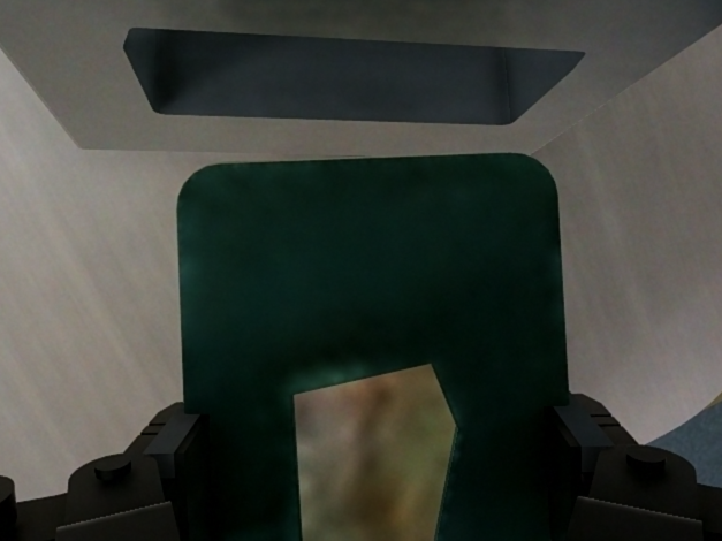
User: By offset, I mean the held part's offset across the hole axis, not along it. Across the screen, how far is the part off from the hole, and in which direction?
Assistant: 1 mm to the right
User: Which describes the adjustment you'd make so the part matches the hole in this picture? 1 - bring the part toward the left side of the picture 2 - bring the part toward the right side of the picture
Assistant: 1
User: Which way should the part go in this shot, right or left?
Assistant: It should go left.
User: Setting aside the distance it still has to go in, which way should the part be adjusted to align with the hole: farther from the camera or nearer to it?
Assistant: Nearer
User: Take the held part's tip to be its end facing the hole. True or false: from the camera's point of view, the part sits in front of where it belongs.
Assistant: False
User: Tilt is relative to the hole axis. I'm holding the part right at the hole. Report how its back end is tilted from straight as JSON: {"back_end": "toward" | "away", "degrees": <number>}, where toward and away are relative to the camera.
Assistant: {"back_end": "away", "degrees": 10}
